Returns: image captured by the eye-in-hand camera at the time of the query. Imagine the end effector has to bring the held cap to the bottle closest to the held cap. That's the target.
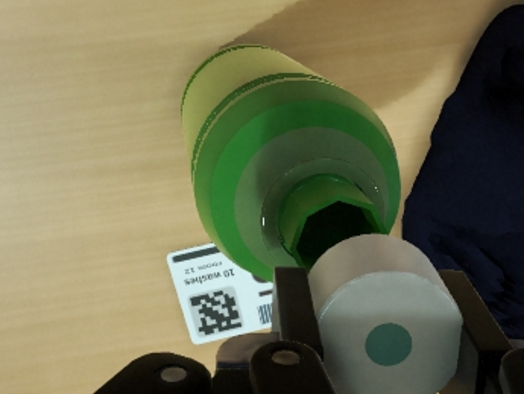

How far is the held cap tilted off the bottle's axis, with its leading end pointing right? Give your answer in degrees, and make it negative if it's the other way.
6

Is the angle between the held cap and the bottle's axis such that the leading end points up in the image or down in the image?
Up

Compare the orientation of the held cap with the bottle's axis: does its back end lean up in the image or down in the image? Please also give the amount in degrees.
Down, 2 degrees

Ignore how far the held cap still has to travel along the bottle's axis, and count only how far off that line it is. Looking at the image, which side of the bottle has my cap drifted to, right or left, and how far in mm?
Right, 2 mm

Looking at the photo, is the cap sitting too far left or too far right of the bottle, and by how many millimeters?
Too far right, 2 mm

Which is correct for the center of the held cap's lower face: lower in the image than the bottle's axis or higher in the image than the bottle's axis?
Lower

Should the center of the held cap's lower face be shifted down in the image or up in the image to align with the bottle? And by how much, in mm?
Up, 5 mm

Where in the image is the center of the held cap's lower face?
[370, 297]

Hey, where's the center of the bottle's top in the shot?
[340, 243]

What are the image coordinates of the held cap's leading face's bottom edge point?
[368, 359]

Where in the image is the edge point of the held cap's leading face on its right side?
[439, 297]

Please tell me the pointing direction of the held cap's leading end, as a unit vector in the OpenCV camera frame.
[-0.02, -0.26, 0.96]

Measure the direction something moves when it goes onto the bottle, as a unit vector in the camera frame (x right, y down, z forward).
[-0.12, -0.22, 0.97]

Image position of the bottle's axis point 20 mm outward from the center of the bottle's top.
[361, 274]

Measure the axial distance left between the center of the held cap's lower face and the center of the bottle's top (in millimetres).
21 mm

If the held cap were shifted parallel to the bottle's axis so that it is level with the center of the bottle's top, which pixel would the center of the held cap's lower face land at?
[347, 262]
